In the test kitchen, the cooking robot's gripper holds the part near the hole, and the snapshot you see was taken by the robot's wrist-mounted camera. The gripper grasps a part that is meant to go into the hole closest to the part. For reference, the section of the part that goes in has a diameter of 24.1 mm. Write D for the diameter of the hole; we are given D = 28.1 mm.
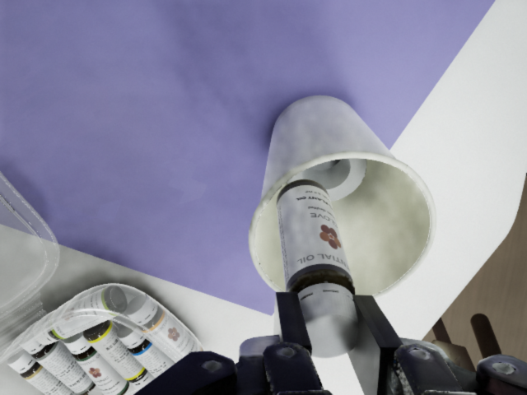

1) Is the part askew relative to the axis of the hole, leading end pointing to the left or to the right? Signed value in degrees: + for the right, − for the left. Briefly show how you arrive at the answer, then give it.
Leading end at (302, 200)
50 mm back along its center line: (317, 277)
If it were straight, that would be at (312, 275)
The difference has a component of 4.6 px to the right
At about 2.76 px/mm, that's 4.6 / 2.76 = 1.7 mm
Its rear end leans asin(1.7 / 50) = 2° that way, so its leading end points to the left
Final answer: -2
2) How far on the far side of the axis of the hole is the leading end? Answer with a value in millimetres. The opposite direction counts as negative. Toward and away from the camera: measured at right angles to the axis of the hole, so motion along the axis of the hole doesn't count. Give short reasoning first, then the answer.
Leading end at (302, 200), hole at (325, 168)
Gap along the axis ≈ 56.1 mm
Pushed straight in, it lands at (294, 143)
Its miss has a component of 30.8 px nearer to the camera
Scale that way ≈ 1.59 px/mm
Offset = 30.8 / 1.59 = 19.4 mm
Final answer: -19.4
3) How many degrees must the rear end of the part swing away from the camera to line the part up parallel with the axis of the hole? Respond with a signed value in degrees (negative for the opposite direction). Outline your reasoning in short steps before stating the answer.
Leading end at (302, 200)
50 mm back along its center line: (317, 277)
If it were straight, that would be at (312, 275)
The difference has a component of 2.8 px further from the camera
At about 2.06 px/mm, that's 2.8 / 2.06 = 1.4 mm
Its rear end leans asin(1.4 / 50) = 2° that way, so its leading end points nearer to the camera
Final answer: -2
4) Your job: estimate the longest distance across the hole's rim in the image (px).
50
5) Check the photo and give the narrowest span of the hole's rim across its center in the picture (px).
43
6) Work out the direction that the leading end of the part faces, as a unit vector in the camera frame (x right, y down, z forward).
[-0.04, -0.56, 0.83]
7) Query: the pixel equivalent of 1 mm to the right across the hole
1.8
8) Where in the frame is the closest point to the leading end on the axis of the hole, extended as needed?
(339, 228)
